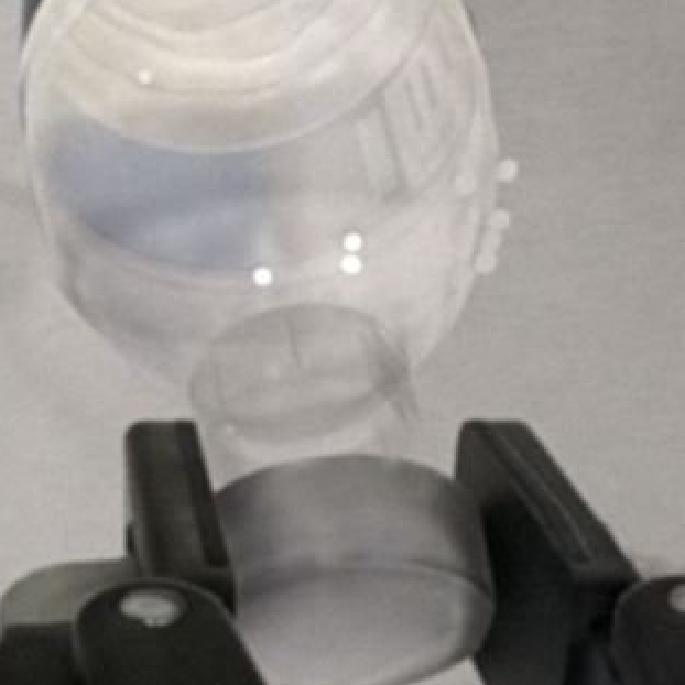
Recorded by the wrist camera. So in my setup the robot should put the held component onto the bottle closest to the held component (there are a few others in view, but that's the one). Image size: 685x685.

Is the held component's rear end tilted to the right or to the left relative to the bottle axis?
Left

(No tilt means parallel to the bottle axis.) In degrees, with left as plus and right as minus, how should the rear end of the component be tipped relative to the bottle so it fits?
-2°

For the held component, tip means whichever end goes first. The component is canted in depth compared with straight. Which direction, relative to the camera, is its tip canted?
Toward the camera

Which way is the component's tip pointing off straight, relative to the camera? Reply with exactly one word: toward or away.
toward

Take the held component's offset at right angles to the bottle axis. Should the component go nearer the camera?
No

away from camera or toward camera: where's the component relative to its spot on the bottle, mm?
toward camera, 4.5 mm
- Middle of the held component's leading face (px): (328, 528)
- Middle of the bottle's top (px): (309, 443)
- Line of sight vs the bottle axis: 47°
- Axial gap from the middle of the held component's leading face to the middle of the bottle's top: 16.1 mm
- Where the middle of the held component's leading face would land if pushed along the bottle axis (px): (307, 414)
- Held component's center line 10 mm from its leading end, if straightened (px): (342, 608)
